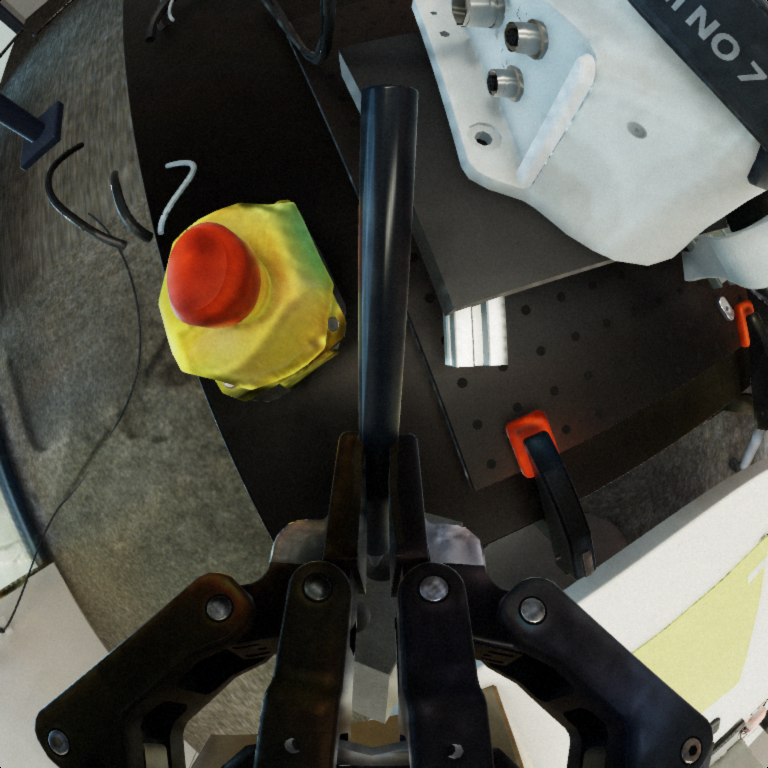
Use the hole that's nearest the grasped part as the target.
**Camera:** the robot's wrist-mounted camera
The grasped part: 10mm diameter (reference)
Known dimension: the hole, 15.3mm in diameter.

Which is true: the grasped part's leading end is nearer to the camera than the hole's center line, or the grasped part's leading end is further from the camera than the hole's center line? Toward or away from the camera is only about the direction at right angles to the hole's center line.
nearer

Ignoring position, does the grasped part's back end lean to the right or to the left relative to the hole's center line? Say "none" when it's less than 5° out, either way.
none

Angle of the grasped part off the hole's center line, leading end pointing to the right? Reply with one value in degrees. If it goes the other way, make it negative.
-1

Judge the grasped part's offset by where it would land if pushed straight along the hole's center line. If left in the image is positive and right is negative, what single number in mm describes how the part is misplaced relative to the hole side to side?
+2 mm

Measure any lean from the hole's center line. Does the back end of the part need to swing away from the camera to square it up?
Yes

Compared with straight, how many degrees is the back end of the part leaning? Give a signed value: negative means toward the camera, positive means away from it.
-12°
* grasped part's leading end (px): (375, 564)
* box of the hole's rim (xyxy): [361, 552, 401, 581]
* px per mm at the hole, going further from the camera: 1.9
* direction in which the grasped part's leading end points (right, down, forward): [-0.03, 0.84, 0.55]
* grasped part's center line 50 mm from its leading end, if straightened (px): (376, 454)
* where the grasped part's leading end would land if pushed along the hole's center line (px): (375, 569)
